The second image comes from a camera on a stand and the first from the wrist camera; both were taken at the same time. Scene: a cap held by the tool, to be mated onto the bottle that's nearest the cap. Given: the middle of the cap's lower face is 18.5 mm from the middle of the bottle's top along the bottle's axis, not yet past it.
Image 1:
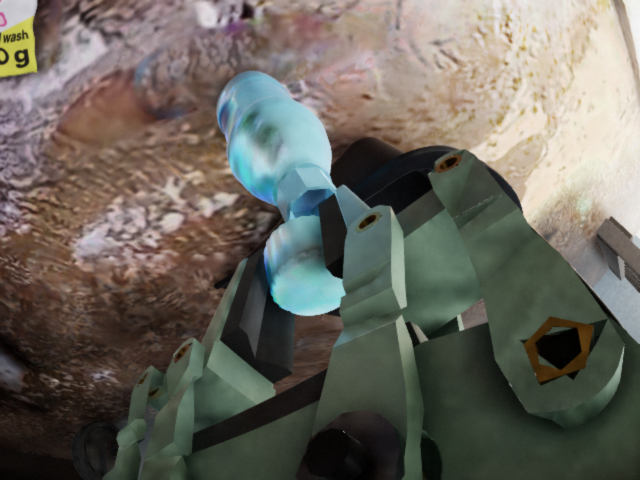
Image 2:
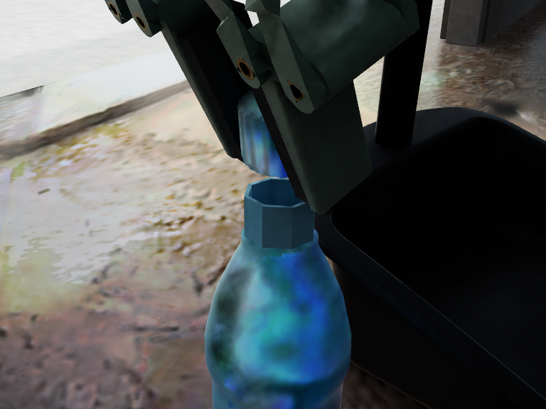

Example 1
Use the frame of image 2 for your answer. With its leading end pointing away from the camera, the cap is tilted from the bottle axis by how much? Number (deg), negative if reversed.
6.9
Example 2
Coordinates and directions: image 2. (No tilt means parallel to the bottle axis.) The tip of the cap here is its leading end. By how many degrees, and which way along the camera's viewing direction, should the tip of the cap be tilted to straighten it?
6.9° toward the camera
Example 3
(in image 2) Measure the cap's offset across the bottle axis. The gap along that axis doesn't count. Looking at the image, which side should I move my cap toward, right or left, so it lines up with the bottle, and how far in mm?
Left, 2.9 mm
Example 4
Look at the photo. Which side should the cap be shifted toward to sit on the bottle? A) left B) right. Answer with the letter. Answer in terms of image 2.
A
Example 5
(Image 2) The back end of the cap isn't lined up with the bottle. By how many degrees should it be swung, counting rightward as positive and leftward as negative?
+4.2°
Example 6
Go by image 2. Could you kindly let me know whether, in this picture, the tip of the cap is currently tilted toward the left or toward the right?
The tip is tilted toward the right.
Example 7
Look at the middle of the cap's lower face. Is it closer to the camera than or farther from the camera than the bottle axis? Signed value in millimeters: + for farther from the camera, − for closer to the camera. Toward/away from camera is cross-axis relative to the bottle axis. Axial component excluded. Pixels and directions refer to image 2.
-10.1
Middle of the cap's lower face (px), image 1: (305, 250)
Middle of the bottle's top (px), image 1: (315, 211)
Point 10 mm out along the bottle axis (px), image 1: (323, 226)
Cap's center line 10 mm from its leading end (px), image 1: (311, 268)
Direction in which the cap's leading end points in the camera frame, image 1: [-0.23, -0.59, 0.77]
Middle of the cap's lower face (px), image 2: (290, 153)
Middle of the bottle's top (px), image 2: (280, 191)
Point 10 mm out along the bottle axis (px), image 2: (281, 165)
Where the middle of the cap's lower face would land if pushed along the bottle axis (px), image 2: (288, 204)
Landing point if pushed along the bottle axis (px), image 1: (292, 221)
